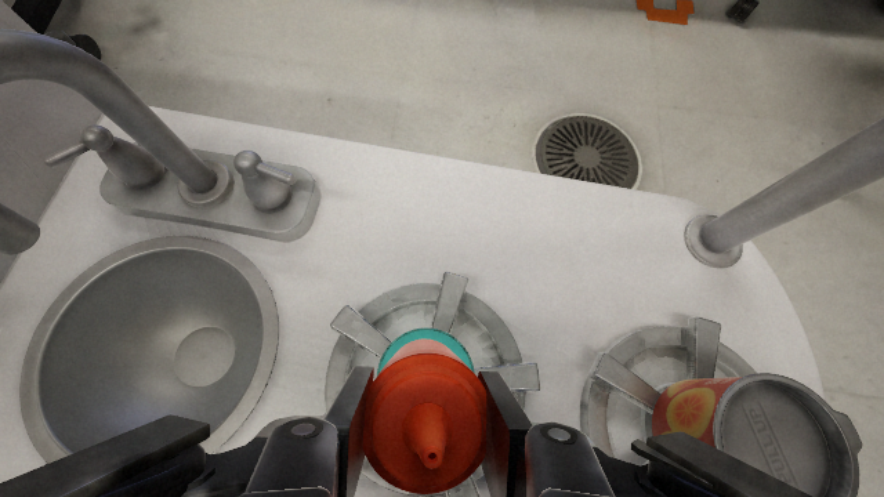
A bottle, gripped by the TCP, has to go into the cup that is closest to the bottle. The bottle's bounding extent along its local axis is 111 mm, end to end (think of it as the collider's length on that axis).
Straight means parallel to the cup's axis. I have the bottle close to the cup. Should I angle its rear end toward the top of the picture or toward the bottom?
Top
